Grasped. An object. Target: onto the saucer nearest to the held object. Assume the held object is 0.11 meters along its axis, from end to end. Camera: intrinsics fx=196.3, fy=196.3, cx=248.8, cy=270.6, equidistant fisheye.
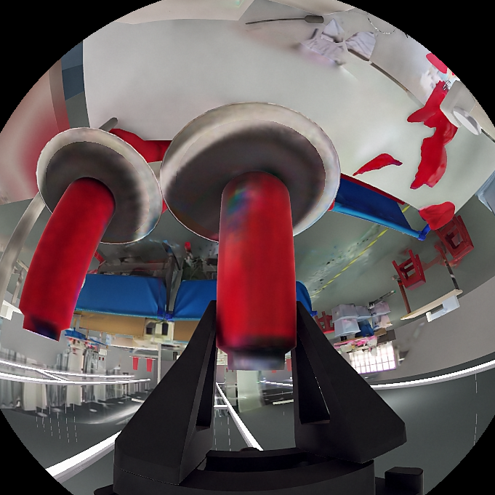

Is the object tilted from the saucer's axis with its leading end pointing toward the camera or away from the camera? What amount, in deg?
0°

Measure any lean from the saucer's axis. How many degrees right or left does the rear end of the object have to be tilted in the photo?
4° right.

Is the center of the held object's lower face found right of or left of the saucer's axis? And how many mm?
Right, 2.3 mm

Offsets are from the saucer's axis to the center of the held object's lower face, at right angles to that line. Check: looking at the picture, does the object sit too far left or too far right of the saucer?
Too far right
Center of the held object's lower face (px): (255, 196)
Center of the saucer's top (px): (251, 191)
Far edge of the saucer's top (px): (258, 245)
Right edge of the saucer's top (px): (338, 187)
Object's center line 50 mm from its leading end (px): (256, 255)
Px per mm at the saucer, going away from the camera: 1.1
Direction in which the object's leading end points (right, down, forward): [0.01, -0.88, 0.48]
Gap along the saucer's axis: 4.3 mm
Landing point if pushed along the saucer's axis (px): (255, 193)
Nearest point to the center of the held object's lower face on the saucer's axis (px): (252, 195)
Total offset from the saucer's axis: 2.8 mm
